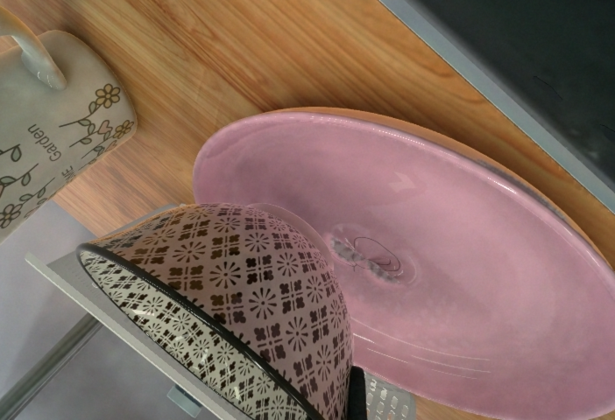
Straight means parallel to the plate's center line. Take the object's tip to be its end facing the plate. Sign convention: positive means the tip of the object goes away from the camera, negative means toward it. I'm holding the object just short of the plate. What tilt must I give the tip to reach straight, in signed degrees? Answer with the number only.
-3
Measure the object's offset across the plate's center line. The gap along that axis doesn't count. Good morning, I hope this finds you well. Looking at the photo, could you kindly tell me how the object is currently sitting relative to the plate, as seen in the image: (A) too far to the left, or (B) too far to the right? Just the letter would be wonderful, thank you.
A
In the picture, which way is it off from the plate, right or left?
left
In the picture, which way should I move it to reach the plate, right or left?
right
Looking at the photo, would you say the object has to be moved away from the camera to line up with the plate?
Yes
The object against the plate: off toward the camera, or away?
toward the camera
